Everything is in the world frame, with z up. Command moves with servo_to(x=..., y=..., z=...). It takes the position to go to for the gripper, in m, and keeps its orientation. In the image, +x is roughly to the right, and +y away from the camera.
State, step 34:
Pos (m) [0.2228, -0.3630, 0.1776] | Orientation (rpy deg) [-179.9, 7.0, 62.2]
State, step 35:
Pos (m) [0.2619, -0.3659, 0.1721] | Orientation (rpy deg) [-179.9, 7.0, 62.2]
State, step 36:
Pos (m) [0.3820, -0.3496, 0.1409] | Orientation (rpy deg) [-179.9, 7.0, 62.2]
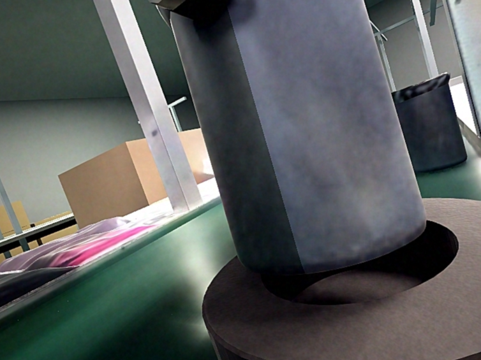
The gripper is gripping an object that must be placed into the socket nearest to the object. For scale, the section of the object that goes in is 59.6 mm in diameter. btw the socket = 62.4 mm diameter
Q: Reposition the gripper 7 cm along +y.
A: servo_to(x=0.3820, y=-0.2796, z=0.1409)
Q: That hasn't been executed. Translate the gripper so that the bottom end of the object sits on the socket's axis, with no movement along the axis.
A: servo_to(x=0.3882, y=-0.3463, z=0.1409)
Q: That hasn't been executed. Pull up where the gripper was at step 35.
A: [0.2619, -0.3659, 0.1721]
